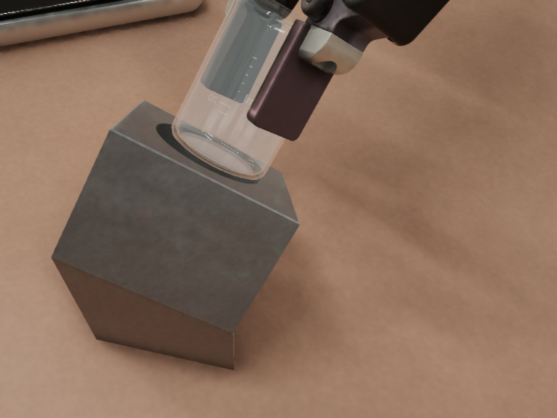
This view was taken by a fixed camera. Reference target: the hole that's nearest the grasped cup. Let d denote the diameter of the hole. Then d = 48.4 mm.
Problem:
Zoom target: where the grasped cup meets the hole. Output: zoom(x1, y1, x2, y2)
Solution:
zoom(70, 10, 360, 300)
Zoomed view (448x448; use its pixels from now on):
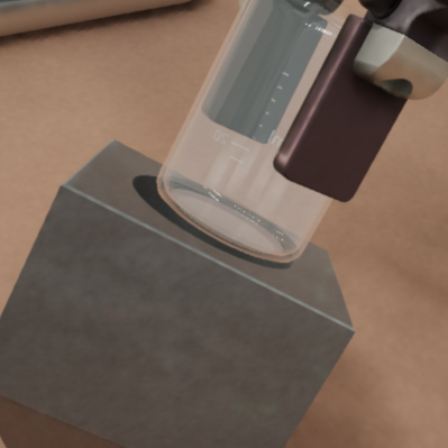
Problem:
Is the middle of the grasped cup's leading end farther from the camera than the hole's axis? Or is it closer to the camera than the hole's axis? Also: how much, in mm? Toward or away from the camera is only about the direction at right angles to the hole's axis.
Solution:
Closer, 1 mm
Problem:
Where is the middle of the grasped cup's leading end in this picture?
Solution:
x=224, y=226
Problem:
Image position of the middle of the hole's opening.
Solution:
x=215, y=220
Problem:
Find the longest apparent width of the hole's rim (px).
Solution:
181 px
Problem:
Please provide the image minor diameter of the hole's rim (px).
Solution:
43 px
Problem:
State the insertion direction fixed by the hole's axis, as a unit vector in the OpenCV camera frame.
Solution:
[-0.49, 0.83, 0.27]
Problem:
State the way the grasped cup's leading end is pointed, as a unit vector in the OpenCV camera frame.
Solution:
[-0.50, 0.83, 0.25]
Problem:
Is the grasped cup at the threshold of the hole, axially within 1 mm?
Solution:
Yes
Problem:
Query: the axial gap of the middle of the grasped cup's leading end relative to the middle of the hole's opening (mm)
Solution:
0 mm
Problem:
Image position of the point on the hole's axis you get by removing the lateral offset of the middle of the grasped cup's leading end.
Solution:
x=216, y=219
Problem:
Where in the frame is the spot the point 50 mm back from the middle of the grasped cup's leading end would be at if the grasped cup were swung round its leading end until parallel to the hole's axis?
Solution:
x=315, y=57
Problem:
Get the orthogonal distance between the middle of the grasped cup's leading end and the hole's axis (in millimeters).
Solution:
3 mm
